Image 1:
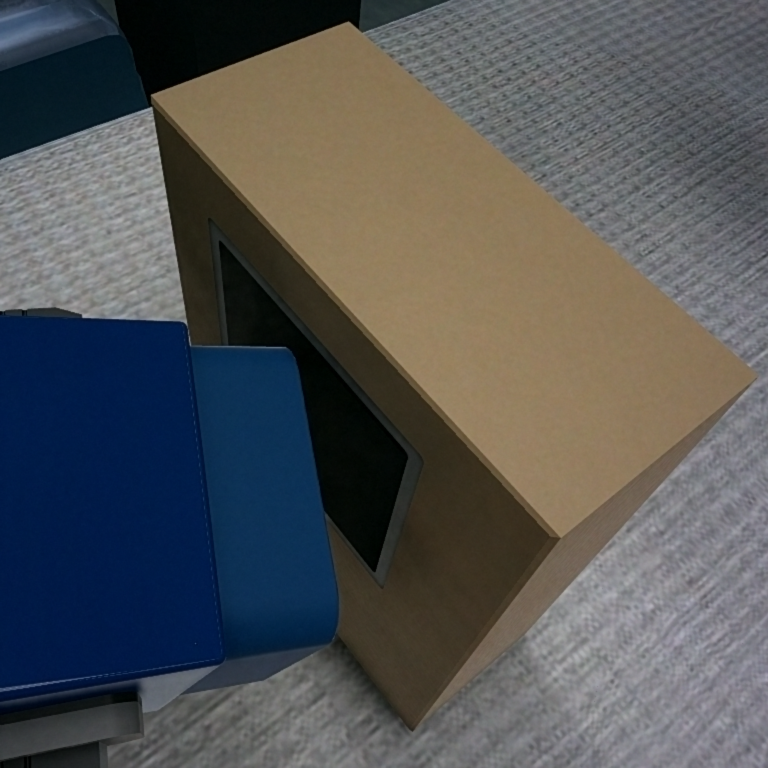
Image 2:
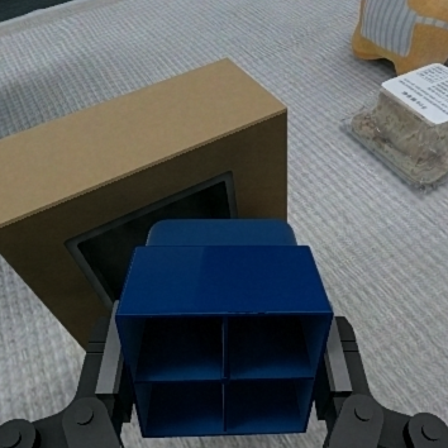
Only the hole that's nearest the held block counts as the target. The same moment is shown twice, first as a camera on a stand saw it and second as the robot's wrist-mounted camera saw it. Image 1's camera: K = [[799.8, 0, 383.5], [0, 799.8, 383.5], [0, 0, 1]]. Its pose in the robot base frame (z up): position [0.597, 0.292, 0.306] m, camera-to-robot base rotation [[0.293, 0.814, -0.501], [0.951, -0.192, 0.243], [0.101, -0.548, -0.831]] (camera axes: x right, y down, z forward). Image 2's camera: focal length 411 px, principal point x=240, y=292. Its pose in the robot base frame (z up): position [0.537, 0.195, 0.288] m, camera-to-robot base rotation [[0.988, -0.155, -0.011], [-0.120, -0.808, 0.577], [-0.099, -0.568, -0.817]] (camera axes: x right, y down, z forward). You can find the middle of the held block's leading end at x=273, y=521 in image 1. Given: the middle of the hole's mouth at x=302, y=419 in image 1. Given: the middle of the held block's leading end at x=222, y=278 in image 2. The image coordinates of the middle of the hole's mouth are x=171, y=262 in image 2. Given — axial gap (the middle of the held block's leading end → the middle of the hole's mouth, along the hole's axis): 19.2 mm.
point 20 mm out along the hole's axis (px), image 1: x=229, y=464
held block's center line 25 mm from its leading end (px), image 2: x=223, y=316
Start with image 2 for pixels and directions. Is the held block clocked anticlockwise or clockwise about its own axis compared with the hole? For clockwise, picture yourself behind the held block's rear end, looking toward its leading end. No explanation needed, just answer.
clockwise
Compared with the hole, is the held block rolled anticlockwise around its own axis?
no
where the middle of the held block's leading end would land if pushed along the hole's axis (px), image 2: x=203, y=251
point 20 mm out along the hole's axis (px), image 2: x=189, y=292
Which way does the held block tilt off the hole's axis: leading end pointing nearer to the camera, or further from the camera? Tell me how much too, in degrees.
21° further
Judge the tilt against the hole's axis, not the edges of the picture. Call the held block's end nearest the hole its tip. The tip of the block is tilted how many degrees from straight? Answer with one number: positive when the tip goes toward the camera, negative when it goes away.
-21°
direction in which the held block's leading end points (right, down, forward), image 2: [-0.05, -0.63, 0.78]
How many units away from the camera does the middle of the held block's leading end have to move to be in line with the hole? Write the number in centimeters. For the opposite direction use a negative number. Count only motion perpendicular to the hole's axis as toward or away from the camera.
-0.53
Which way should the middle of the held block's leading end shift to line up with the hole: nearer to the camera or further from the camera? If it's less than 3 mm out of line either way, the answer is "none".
nearer
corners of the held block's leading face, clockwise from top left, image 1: x=294, y=331, x=347, y=635, x=255, y=685, x=224, y=446
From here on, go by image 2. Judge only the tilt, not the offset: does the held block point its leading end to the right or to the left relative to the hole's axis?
right
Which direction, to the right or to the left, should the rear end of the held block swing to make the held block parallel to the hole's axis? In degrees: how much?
20° right
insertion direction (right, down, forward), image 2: [-0.48, -0.69, 0.54]
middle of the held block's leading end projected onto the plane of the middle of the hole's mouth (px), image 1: x=343, y=474
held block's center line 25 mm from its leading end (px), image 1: x=155, y=530
